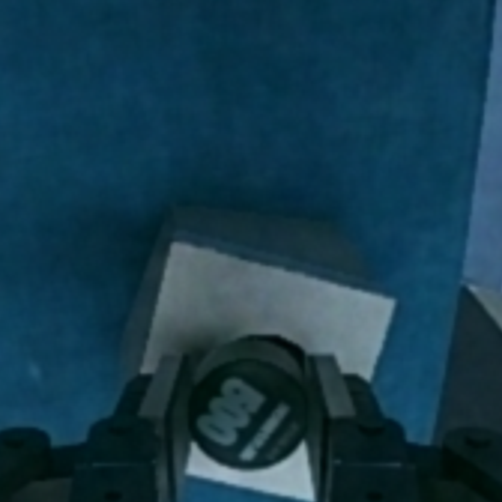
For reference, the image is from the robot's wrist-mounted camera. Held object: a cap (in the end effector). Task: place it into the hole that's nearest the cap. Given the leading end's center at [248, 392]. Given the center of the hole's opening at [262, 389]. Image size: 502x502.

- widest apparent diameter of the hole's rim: 116 px
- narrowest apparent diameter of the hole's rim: 108 px
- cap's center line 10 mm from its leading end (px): [248, 409]
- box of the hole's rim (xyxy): [204, 333, 319, 442]
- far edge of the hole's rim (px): [267, 442]
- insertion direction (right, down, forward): [-0.03, -0.21, 0.98]
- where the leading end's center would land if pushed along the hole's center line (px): [248, 388]
